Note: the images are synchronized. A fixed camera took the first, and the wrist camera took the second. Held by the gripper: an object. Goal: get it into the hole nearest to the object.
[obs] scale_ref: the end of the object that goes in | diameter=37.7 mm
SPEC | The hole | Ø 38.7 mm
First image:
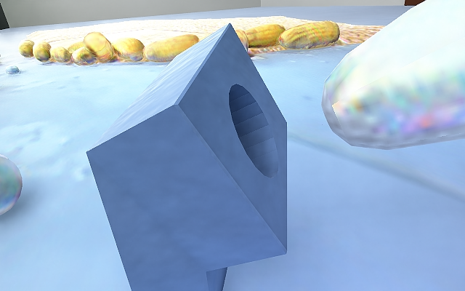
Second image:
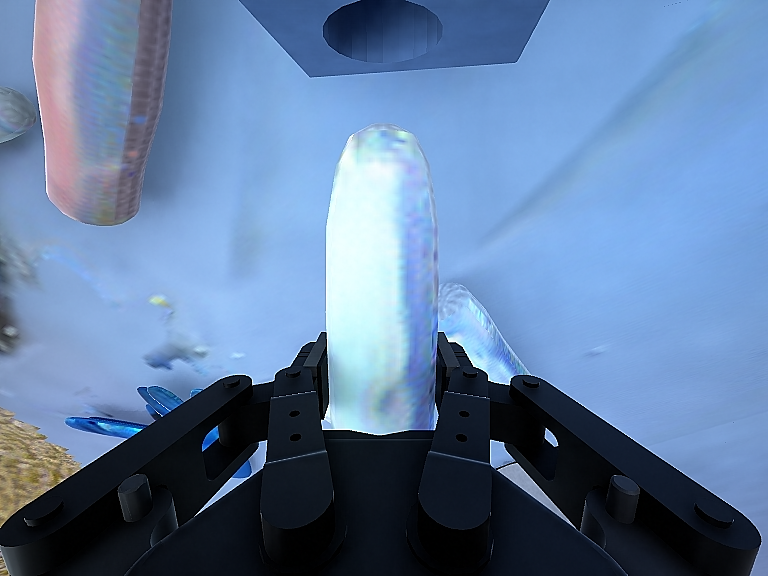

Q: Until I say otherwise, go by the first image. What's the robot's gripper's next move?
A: Shift the object 6 mm toward the top of the picture and 2 mm to the near side. Then slide it straight in.
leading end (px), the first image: (327, 117)
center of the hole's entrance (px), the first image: (256, 130)
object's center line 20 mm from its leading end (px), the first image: (386, 93)
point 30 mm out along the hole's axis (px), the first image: (331, 97)
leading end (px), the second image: (383, 127)
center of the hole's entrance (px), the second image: (382, 36)
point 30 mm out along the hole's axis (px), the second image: (383, 134)
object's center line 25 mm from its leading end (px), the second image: (383, 198)
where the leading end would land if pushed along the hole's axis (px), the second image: (382, 46)
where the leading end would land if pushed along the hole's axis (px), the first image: (263, 143)
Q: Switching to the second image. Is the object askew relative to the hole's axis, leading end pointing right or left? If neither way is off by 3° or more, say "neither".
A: neither
